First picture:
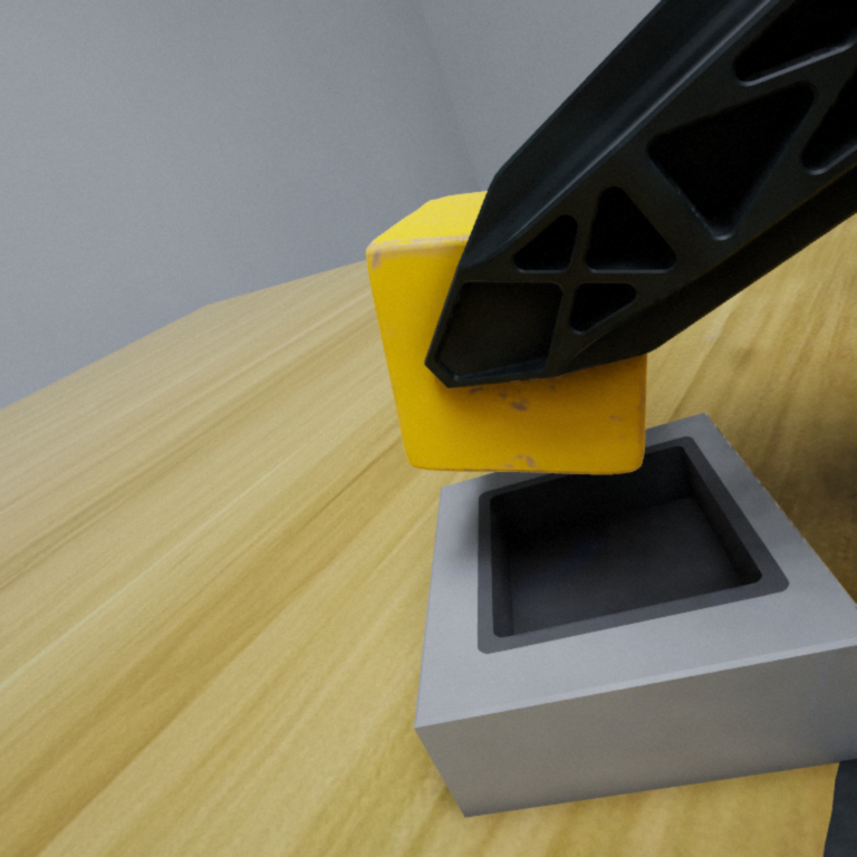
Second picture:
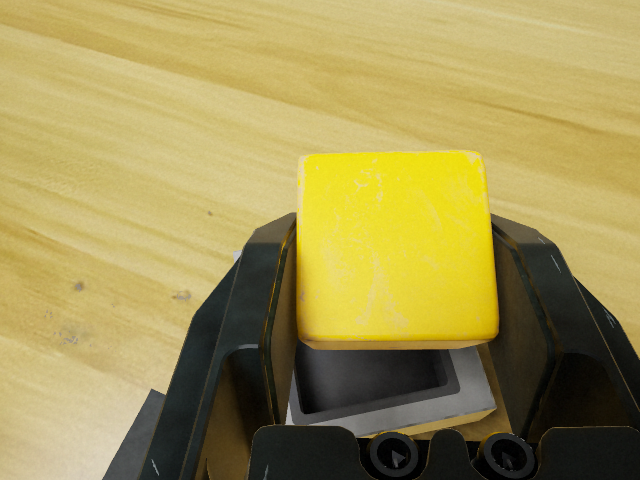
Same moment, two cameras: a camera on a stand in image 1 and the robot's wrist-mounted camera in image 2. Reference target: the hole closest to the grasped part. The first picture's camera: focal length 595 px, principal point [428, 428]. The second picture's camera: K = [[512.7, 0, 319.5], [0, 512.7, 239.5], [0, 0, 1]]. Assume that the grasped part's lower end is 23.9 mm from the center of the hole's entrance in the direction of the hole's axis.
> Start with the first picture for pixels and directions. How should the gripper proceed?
Swing the grasped part's top 13 degrees to the left and 3 degrees further from the camera, pivoting on its bottom. Turn it 11 degrees anticlockwise, as seen from its top. Shift the grasped part 5.5 mm to the right and 8.2 mm nearer to the camera. Then slide it straight in.
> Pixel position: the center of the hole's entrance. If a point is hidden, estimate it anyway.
[598, 530]
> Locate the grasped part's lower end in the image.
[531, 418]
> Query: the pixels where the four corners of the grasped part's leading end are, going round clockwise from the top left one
[455, 377], [637, 372], [644, 479], [405, 473]
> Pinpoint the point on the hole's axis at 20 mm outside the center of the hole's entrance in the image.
[572, 445]
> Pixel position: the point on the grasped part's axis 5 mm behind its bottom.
[530, 395]
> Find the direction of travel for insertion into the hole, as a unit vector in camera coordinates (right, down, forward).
[0.36, 0.84, 0.40]
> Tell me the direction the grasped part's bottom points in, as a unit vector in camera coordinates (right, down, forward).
[0.15, 0.87, 0.48]
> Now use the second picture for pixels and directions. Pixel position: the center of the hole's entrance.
[358, 328]
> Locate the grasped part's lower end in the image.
[382, 276]
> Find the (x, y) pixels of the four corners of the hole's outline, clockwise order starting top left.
[278, 278], [408, 252], [449, 384], [301, 415]
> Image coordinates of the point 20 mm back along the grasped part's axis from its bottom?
[387, 261]
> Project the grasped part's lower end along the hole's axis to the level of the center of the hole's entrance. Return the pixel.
[378, 306]
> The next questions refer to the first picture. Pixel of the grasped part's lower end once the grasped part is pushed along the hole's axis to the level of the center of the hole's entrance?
[564, 514]
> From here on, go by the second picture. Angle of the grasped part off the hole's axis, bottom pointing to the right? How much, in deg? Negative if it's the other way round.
-1
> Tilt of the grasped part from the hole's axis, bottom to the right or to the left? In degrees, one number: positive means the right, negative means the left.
-1
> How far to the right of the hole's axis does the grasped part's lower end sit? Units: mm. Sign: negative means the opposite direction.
5.8
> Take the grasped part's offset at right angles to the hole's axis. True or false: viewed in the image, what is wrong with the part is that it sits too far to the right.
True
